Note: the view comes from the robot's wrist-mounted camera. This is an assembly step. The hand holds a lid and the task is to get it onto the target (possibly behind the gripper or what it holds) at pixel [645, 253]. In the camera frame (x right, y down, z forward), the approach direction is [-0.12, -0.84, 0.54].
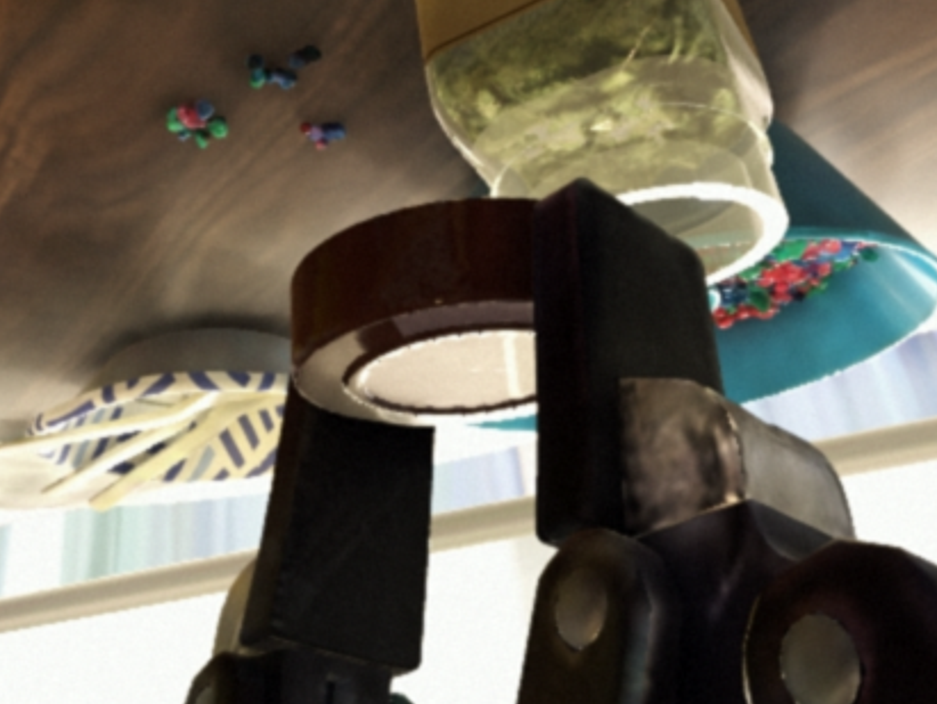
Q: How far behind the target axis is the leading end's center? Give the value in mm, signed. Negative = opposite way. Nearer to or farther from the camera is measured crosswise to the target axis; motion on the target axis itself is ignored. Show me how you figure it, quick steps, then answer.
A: Leading end at [465, 281], target at [645, 253]
Gap along the axis ≈ 2.0 mm
Pushed straight on, it lands at [463, 267]
Its miss has a component of 18.7 px toward the viewer
Scale that way ≈ 3.01 px/mm
Offset = 18.7 / 3.01 = 6.2 mm
So: -6.2

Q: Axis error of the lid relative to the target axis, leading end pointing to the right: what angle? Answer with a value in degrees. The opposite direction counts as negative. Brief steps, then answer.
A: Leading end at [465, 281]
10 mm back along its center line: [473, 354]
If it were straight, that would be at [475, 355]
The difference has a component of 1.9 px to the left
At about 7.99 px/mm, that's 1.9 / 7.99 = 0.2 mm
Its back end leans asin(0.2 / 10) = 1° that way, so its leading end points to the right
So: 1

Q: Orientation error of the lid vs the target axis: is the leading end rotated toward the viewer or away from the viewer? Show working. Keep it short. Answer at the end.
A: If it were straight, the lid would be seen about 67° from end-on
It's seen about 65° from end-on
Its back end leans 67 - 65 = 2° toward the viewer, so its leading end points away from the viewer
So: Away

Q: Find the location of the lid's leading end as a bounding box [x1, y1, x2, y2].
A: [291, 194, 637, 344]

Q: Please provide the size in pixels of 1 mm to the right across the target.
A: 7.5

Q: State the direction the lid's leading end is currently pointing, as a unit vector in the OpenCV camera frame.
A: [-0.09, -0.82, 0.56]

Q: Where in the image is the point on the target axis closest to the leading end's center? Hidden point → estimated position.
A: [649, 266]

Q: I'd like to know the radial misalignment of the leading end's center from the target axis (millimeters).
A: 25.0

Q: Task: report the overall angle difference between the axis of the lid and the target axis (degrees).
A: 2
